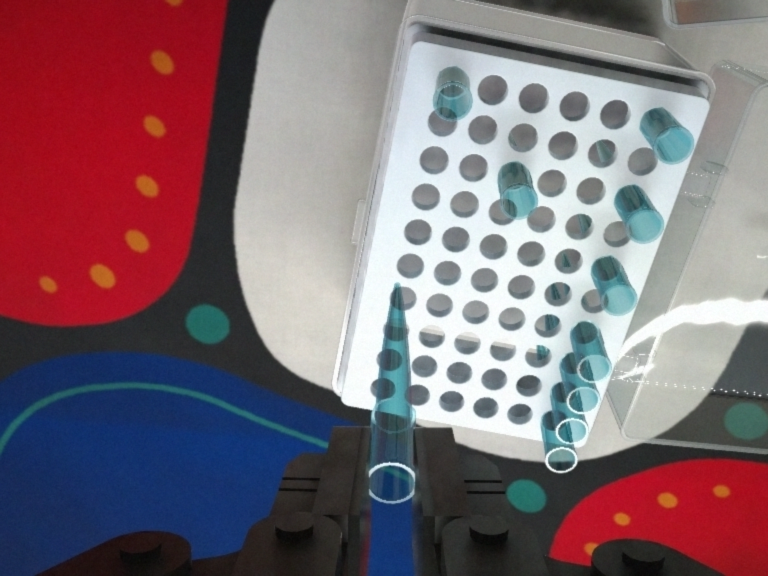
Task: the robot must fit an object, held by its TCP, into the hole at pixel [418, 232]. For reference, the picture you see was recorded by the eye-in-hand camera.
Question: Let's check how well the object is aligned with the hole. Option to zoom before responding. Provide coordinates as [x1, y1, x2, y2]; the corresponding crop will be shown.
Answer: [290, 160, 500, 370]
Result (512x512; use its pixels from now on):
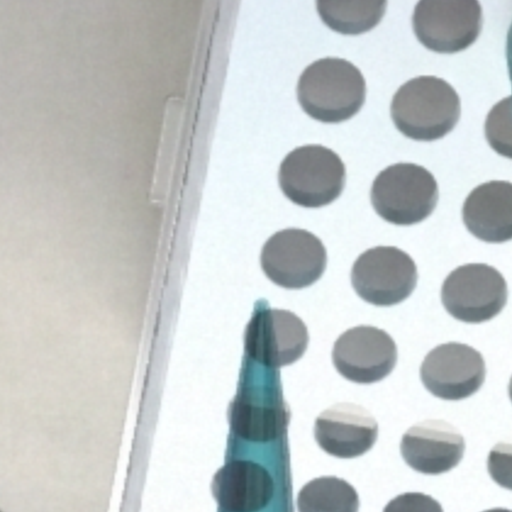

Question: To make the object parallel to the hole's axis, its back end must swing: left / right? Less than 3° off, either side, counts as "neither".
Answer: neither

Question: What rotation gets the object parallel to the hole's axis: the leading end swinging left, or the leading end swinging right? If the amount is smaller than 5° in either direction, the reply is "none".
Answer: none

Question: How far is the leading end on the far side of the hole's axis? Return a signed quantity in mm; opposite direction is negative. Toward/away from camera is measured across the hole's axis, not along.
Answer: -0.1

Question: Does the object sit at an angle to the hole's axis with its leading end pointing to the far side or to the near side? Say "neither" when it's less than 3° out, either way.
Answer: neither

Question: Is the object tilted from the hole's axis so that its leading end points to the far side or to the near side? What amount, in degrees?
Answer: 1° to the near side

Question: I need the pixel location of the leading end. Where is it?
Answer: (262, 304)

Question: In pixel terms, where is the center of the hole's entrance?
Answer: (312, 176)

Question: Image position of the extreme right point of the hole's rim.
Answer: (346, 178)

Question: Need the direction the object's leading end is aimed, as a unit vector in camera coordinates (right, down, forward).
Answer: [0.03, -0.47, 0.88]

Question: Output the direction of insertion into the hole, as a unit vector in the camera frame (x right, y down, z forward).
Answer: [0.05, -0.46, 0.89]

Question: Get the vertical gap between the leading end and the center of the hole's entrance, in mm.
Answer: 32.3

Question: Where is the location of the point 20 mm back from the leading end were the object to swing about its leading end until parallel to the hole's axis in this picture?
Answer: (253, 406)
